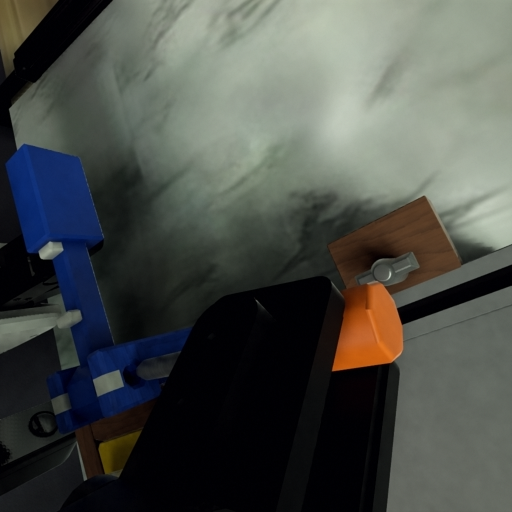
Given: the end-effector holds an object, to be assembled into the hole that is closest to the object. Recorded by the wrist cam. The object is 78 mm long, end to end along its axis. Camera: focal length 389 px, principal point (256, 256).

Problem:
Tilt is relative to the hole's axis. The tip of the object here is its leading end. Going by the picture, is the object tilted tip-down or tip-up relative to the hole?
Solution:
tip-up
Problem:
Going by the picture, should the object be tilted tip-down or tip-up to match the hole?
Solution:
tip-down
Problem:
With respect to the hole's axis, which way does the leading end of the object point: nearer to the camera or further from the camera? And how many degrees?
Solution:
Further, 5°
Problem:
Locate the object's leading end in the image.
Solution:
(139, 371)
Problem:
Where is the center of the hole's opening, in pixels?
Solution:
(134, 373)
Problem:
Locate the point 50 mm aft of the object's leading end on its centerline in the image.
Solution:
(271, 343)
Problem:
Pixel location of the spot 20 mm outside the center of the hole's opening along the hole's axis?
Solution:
(179, 353)
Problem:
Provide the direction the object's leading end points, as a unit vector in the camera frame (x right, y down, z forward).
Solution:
[-0.78, 0.29, 0.56]
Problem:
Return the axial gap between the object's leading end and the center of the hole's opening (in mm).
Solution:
2 mm
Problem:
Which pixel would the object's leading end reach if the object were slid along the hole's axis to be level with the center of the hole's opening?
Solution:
(135, 373)
